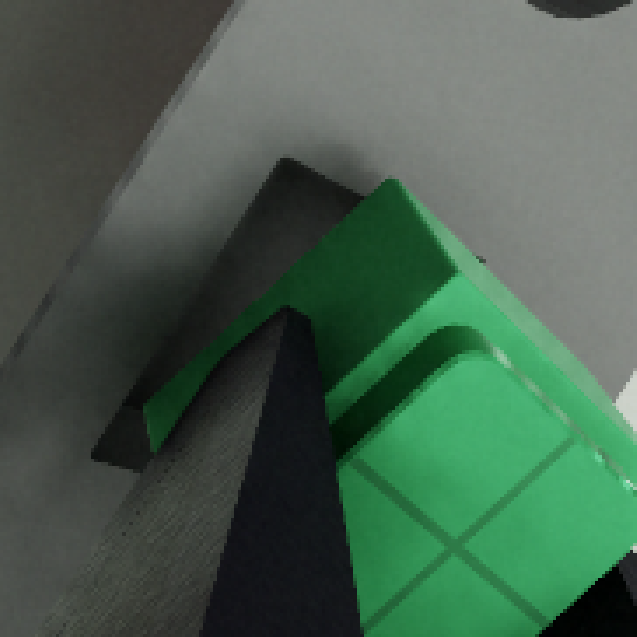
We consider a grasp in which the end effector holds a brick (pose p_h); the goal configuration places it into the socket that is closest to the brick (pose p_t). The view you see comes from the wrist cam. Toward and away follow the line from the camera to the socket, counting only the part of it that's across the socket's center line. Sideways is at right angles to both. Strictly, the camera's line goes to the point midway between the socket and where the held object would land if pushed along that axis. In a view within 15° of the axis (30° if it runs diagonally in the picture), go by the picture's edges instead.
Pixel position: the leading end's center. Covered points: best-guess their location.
(374, 388)
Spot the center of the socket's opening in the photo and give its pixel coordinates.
(302, 352)
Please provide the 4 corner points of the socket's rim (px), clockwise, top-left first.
(282, 153), (487, 260), (319, 519), (86, 458)
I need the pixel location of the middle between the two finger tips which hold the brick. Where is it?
(406, 415)
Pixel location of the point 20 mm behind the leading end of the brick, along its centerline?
(439, 516)
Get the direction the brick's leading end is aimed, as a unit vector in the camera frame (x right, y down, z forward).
[-0.25, -0.33, 0.91]
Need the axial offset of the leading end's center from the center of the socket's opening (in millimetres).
10.4 mm
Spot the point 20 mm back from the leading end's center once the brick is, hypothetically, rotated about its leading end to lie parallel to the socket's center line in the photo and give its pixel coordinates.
(509, 517)
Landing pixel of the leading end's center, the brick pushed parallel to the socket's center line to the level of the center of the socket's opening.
(314, 332)
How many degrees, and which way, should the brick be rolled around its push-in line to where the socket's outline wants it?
11.3° counterclockwise.
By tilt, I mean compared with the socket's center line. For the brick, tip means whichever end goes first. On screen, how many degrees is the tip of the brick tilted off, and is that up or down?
11.5°, up
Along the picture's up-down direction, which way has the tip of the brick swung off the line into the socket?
Upward
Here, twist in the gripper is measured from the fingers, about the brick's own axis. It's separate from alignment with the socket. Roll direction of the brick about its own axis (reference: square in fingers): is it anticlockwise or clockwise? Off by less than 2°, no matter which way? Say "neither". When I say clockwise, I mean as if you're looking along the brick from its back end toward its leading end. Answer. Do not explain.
clockwise
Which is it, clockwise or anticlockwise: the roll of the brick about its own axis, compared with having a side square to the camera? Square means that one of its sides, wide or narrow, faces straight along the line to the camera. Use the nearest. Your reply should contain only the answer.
anticlockwise
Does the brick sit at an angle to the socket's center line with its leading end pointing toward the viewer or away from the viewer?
away
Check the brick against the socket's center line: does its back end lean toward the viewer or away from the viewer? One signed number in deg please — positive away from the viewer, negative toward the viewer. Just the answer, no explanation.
-17.5
